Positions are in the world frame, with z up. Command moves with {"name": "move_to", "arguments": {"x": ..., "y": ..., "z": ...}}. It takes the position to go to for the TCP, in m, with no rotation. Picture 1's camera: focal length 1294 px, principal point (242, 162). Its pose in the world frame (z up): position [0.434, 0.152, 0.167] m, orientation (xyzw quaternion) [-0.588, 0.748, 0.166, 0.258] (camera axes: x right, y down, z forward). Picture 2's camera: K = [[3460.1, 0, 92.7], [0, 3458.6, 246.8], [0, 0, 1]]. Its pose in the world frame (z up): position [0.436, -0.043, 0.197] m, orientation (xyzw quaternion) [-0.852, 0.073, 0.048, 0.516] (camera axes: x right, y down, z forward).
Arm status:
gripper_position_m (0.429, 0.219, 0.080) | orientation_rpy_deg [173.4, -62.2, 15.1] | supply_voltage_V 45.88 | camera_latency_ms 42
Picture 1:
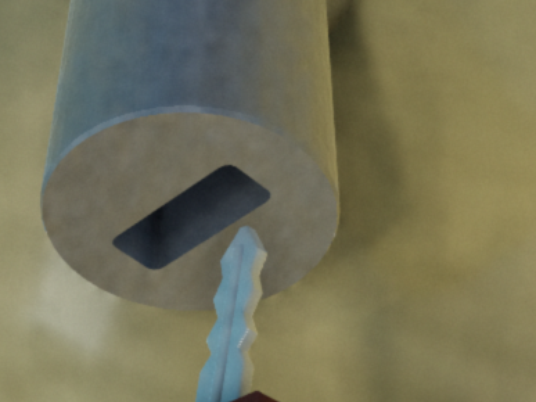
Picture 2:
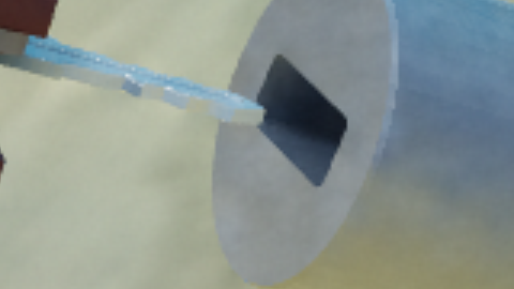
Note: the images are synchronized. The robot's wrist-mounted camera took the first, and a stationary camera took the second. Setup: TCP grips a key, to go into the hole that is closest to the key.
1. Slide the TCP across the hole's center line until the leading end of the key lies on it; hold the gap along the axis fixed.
{"name": "move_to", "arguments": {"x": 0.426, "y": 0.228, "z": 0.078}}

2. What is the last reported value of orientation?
[173.4, -62.2, 15.1]

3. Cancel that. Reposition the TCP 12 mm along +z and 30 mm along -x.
{"name": "move_to", "arguments": {"x": 0.399, "y": 0.219, "z": 0.092}}
